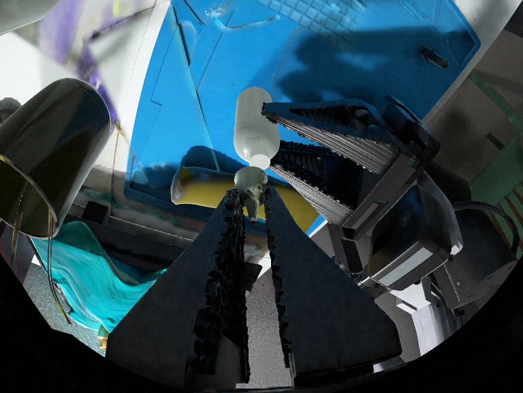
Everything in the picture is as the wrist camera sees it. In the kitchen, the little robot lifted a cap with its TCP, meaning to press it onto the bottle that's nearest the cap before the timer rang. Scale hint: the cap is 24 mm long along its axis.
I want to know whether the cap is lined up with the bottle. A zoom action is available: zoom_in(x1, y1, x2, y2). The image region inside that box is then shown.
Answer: zoom_in(160, 90, 300, 230)
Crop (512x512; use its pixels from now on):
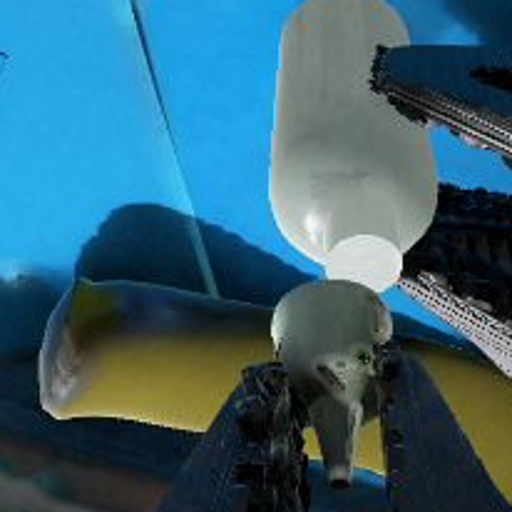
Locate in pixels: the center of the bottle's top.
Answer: (363, 266)
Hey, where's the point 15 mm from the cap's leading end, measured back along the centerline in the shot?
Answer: (335, 418)
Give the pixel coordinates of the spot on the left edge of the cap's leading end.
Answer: (271, 325)
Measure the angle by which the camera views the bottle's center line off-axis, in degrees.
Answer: 38.6 degrees
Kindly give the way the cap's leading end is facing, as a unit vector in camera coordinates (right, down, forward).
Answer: [-0.06, -0.77, 0.63]
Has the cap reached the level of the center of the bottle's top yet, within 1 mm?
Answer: No
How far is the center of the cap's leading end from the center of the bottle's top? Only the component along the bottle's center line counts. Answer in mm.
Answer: 15.2 mm
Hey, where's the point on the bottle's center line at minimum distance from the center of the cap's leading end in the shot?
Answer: (369, 341)
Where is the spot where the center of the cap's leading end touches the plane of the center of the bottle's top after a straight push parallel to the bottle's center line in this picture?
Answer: (329, 247)
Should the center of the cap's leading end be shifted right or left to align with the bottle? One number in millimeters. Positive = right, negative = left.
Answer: 4.6
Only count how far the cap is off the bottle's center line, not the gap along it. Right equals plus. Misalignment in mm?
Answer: -4.6 mm
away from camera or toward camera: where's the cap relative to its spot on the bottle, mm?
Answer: toward camera, 3.7 mm
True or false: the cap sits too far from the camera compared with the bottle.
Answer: False
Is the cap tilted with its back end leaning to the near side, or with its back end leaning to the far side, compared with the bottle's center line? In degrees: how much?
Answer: Far side, 4.2 degrees
